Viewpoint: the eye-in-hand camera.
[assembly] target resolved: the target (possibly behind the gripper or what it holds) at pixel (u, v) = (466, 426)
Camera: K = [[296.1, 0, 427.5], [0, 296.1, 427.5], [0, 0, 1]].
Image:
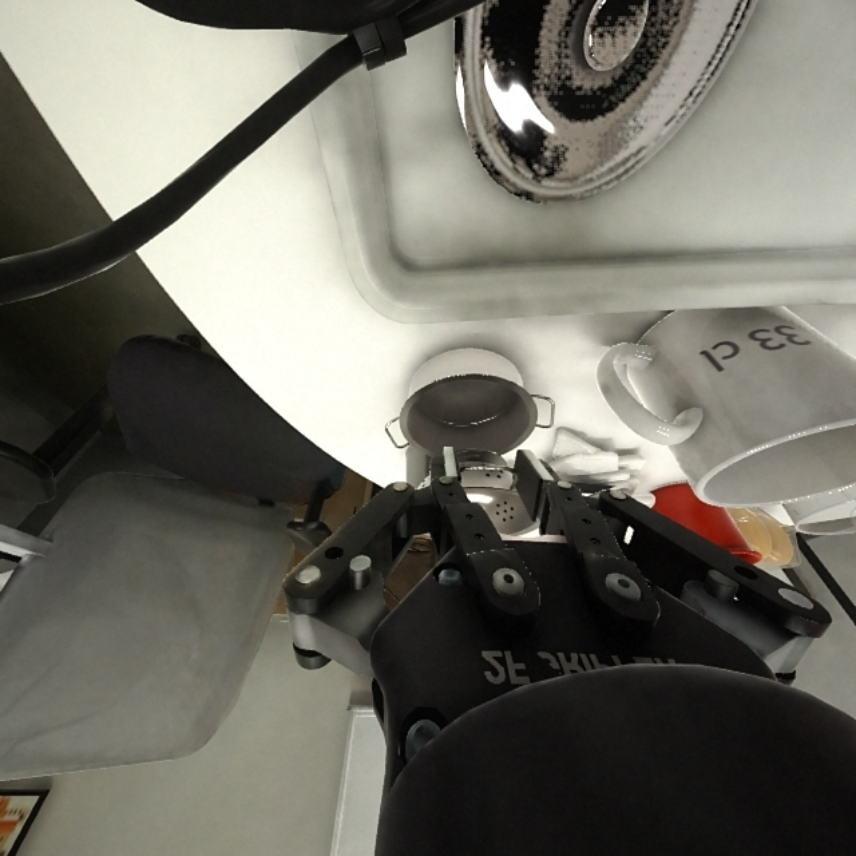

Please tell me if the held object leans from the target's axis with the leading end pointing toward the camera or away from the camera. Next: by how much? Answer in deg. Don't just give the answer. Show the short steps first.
Leading end at [470, 468]
20 mm back along its center line: [471, 492]
If it were straight, that would be at [471, 492]
The difference has a component of 0.4 px away from the camera
At about 0.62 px/mm, that's 0.4 / 0.62 = 0.6 mm
Its tail end leans asin(0.6 / 20) = 2° that way, so its leading end points toward the camera
Answer: 2 deg toward
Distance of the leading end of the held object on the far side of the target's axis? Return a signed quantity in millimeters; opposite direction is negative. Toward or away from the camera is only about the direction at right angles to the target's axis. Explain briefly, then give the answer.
Leading end at [470, 468], target at [466, 426]
Gap along the axis ≈ 19.2 mm
Pushed straight in, it lands at [468, 447]
Its miss has a component of 21.9 px away from the camera
Scale that way ≈ 0.77 px/mm
Offset = 21.9 / 0.77 = 28.4 mm
Answer: 28.4
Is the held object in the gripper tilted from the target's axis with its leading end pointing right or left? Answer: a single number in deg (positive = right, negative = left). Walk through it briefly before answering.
Leading end at [470, 468]
20 mm back along its center line: [471, 492]
If it were straight, that would be at [471, 492]
The difference has a component of 0.4 px left
At about 1.38 px/mm, that's 0.4 / 1.38 = 0.3 mm
Its tail end leans asin(0.3 / 20) = 1° that way, so its leading end points right
Answer: 1
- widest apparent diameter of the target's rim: 125 px
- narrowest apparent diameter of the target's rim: 79 px
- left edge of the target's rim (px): [406, 430]
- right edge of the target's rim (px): [530, 421]
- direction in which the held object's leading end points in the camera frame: [0.04, -0.80, 0.60]
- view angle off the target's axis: 51 deg
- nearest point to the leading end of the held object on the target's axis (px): [468, 447]
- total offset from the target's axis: 28.3 mm
